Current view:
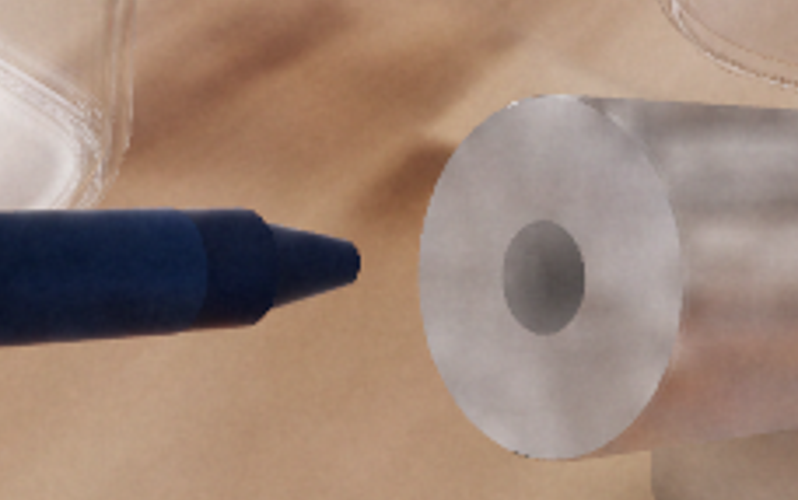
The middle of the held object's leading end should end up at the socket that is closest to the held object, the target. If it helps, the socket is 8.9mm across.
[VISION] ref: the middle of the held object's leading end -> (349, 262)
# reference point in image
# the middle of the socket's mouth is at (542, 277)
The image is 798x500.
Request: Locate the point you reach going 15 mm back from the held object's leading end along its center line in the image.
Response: (168, 271)
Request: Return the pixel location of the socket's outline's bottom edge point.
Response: (544, 335)
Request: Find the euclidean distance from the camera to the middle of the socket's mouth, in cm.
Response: 15.7 cm
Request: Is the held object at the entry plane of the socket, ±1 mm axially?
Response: No
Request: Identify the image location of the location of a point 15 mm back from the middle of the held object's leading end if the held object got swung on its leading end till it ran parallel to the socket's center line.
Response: (170, 267)
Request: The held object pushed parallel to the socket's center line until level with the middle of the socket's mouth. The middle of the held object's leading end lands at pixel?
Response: (544, 256)
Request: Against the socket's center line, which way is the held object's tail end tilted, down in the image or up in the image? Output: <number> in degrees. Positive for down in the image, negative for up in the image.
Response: 1
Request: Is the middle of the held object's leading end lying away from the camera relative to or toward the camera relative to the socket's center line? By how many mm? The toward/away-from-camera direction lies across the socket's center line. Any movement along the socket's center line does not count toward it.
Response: 0 mm
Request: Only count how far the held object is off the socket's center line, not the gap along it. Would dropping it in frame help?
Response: Yes
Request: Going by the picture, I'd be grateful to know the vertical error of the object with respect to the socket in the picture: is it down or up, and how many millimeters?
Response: Up, 2 mm
